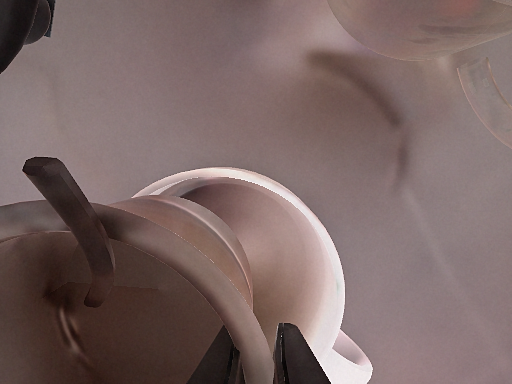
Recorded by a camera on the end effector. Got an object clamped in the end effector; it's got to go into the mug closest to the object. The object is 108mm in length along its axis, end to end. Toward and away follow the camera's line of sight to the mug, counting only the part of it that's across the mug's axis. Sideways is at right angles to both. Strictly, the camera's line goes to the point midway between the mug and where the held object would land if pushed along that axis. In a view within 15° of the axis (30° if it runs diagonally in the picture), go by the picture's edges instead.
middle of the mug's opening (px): (215, 297)
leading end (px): (159, 287)
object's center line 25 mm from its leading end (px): (142, 310)
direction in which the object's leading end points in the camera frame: [0.01, -0.08, 1.00]
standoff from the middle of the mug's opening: 5 mm
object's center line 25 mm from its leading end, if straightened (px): (140, 315)
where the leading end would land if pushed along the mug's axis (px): (162, 282)

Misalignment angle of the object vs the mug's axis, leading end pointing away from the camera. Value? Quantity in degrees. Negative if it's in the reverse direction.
4

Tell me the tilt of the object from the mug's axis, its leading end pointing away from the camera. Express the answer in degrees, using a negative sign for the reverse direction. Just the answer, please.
4
